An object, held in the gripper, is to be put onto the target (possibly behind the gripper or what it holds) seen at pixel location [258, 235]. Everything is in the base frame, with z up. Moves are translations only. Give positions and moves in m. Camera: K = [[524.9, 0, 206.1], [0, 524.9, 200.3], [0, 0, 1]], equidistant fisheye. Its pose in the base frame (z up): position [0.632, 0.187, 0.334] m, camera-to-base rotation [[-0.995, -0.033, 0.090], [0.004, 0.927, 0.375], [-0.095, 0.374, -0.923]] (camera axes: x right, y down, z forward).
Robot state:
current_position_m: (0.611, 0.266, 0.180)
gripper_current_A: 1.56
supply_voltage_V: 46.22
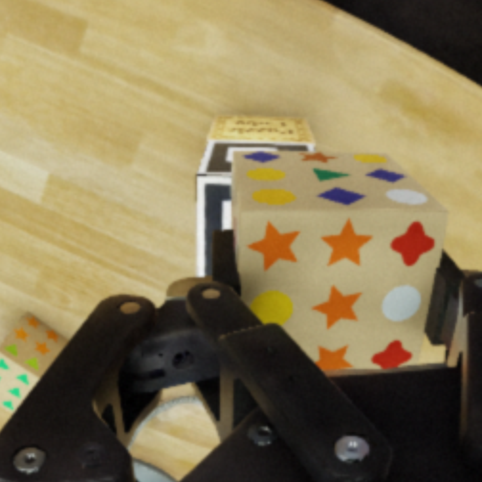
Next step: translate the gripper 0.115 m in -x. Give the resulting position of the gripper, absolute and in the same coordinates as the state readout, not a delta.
(0.496, 0.266, 0.180)
